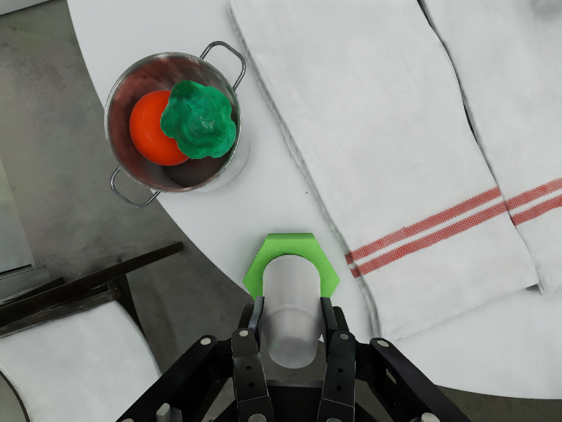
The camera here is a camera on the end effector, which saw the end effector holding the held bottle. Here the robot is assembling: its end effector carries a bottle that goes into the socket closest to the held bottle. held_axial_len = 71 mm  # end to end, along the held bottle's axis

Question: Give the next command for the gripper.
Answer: Tilt the bottle's rear end 15.0° to the near side, pivoting on its leading end. Shift the bottle 3.7 mm to the far side. Then guide it straight in.

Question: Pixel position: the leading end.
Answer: [291, 279]

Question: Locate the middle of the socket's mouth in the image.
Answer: [291, 281]

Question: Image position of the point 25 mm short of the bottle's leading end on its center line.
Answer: [291, 298]

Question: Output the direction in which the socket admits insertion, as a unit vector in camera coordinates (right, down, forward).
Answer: [0.03, -0.07, 1.00]

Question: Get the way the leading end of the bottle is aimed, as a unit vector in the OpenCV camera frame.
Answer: [0.03, -0.32, 0.95]

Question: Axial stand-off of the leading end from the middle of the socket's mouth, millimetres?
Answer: Can't tell exactly at this size: probably 0 to 17 mm. A closer look would help.

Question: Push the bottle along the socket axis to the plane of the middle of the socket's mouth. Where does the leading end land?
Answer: [291, 276]
